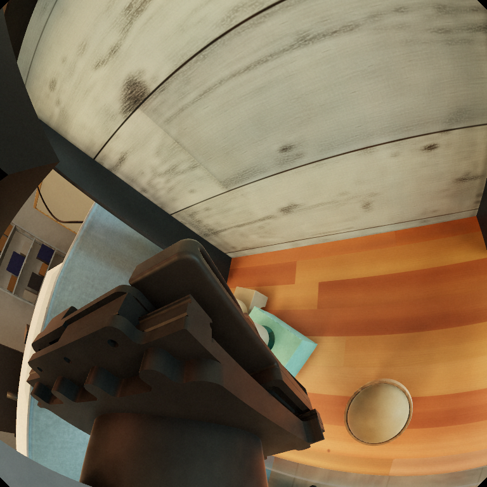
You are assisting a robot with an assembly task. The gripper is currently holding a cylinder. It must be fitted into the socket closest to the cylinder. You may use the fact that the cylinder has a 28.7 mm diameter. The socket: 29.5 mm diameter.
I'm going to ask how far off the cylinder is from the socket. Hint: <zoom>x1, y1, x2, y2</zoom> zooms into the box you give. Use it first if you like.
<zoom>220, 290, 320, 390</zoom>
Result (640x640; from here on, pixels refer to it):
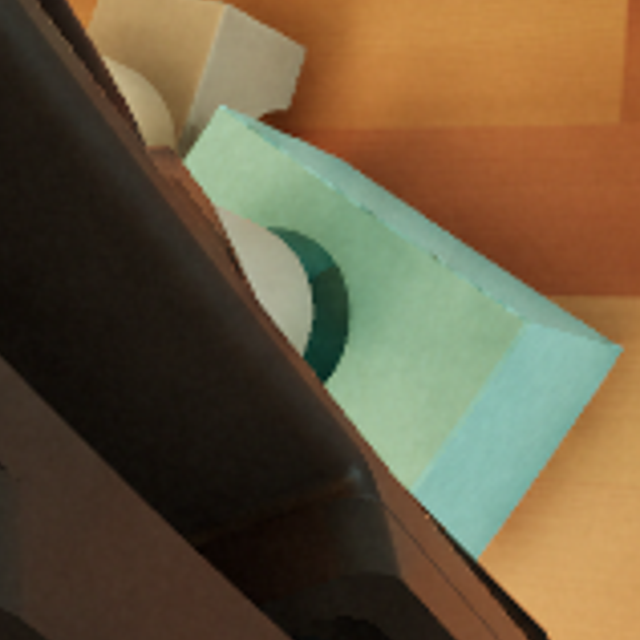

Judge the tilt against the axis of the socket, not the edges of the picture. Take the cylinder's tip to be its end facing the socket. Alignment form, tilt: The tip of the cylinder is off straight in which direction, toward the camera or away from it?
The tip is off straight by 15° away from the camera.

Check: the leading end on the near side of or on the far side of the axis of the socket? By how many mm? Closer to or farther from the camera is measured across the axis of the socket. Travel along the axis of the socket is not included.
3 mm to the far side

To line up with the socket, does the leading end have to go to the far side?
no

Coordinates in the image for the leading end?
[218, 313]

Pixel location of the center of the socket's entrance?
[262, 322]

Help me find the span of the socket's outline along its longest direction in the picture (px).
193

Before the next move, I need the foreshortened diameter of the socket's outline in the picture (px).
165

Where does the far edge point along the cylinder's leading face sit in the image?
[130, 289]

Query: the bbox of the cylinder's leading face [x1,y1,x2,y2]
[126, 218, 313, 409]

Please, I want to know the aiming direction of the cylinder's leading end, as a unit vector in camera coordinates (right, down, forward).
[0.35, 0.46, 0.82]

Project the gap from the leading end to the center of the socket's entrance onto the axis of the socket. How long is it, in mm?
8 mm

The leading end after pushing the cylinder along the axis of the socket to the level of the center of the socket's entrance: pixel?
[247, 320]
